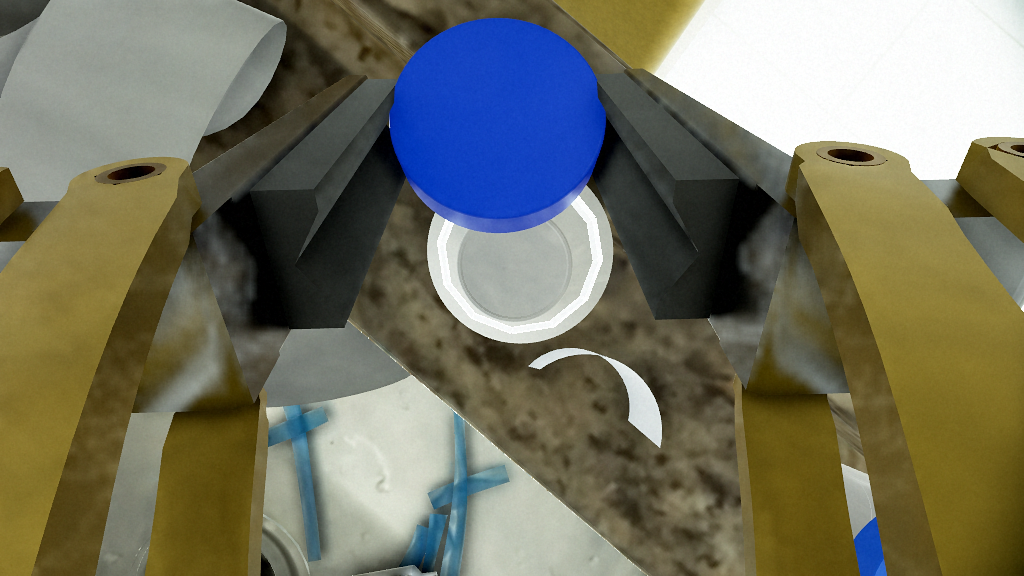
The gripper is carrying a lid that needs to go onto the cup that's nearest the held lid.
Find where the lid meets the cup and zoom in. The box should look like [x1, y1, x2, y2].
[210, 0, 670, 460]
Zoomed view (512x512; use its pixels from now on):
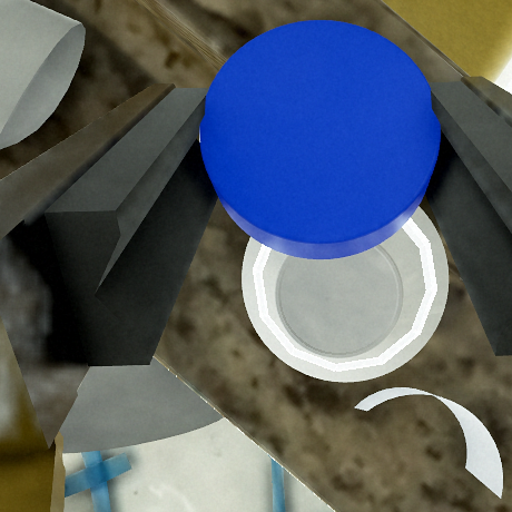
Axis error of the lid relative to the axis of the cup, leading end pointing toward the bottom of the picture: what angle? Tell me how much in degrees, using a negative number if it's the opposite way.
9
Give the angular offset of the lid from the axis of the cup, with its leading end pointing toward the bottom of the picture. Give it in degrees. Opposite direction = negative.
9
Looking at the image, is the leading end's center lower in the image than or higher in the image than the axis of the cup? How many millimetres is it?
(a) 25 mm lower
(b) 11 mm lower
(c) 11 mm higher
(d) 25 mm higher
d
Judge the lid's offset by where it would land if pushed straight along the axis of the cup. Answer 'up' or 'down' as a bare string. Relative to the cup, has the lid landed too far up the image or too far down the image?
up
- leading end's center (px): (321, 151)
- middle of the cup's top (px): (345, 279)
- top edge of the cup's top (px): (345, 186)
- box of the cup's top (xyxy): [254, 188, 435, 370]
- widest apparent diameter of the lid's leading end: 224 px
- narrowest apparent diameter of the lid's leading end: 208 px
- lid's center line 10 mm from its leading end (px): (320, 127)
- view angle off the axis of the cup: 5 degrees
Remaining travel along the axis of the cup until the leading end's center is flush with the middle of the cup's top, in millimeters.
Unclear from nearly end-on: roughly 0 to 11 mm. A look from the side would settle it.
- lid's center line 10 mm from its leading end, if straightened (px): (320, 135)
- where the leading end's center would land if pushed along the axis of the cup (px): (321, 160)
